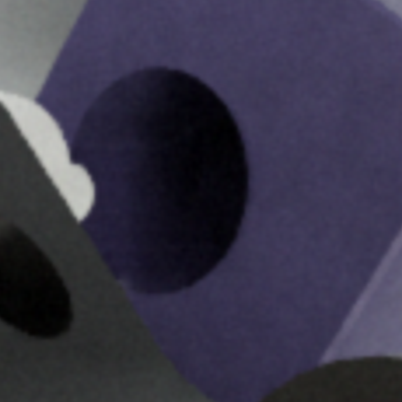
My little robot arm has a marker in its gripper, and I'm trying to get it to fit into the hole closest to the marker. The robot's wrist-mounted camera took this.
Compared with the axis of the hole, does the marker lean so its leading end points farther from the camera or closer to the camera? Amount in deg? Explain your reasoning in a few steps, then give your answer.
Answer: If it were straight, the marker would be seen about 39° from end-on
It's seen about 38° from end-on
Its tail end leans 39 - 38 = 1° closer to the camera, so its leading end points farther from the camera
So: farther, 1 degree
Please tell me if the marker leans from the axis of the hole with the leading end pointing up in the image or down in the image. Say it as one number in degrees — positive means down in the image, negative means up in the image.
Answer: 4
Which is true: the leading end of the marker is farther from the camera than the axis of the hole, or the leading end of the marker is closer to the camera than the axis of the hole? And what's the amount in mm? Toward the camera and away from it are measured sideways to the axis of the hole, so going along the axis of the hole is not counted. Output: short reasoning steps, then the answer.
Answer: Leading end at (87, 197), hole at (154, 181)
Gap along the axis ≈ 11.8 mm
Pushed straight in, it lands at (194, 199)
Its miss has a component of 40.9 px closer to the camera
Scale that way ≈ 11.46 px/mm
Offset = 40.9 / 11.46 = 3.6 mm
So: closer, 3.6 mm
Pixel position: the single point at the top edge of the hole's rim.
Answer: (157, 67)
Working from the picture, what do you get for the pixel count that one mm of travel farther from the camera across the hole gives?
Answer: 11.3
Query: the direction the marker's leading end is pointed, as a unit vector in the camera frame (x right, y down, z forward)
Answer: [0.63, 0.09, 0.77]
